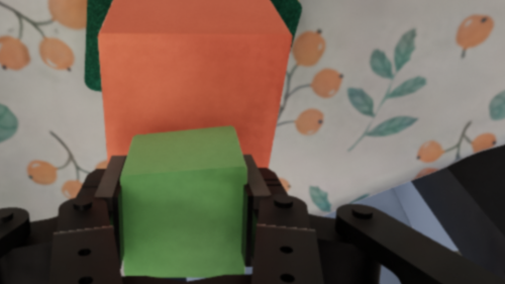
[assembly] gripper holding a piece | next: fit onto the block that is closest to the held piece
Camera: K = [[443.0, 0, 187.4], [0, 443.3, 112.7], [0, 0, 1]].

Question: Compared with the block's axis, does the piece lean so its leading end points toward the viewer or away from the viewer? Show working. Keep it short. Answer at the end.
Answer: Leading end at (183, 173)
30 mm back along its center line: (185, 210)
If it were straight, that would be at (184, 232)
The difference has a component of 19.2 px toward the viewer
At about 2.31 px/mm, that's 19.2 / 2.31 = 8.3 mm
Its rear end leans asin(8.3 / 30) = 16° that way, so its leading end points away from the viewer
So: Away
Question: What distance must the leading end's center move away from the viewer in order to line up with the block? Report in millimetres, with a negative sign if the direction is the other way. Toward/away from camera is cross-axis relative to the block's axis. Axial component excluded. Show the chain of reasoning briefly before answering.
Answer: Leading end at (183, 173), block at (192, 118)
Gap along the axis ≈ 16.1 mm
Pushed straight on, it lands at (183, 148)
Its miss has a component of 29.2 px away from the viewer
Scale that way ≈ 2.07 px/mm
Offset = 29.2 / 2.07 = 14.1 mm
So: -14.1
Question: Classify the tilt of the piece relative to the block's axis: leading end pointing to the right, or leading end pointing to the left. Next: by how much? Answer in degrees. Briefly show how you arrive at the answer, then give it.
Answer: Leading end at (183, 173)
30 mm back along its center line: (185, 210)
If it were straight, that would be at (184, 232)
The difference has a component of 1.8 px to the right
At about 3.15 px/mm, that's 1.8 / 3.15 = 0.6 mm
Its rear end leans asin(0.6 / 30) = 1° that way, so its leading end points to the left
So: Left, 1°
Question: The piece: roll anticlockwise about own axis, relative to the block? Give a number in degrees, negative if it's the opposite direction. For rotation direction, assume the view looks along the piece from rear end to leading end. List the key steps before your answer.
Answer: Across its leading end, its midline runs from (133, 173) to (233, 172)
Matched to the block, that would run from (133, 172) to (233, 173)
So it's rolled about 1° anticlockwise
So: +1
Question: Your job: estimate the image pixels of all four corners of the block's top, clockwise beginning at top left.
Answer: (95, 30), (293, 34), (269, 189), (108, 188)
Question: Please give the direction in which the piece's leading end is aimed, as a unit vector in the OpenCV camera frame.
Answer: [-0.03, -0.26, 0.97]
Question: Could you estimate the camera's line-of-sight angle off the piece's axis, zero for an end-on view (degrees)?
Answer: 23°
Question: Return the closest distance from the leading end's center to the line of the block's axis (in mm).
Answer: 14.6 mm
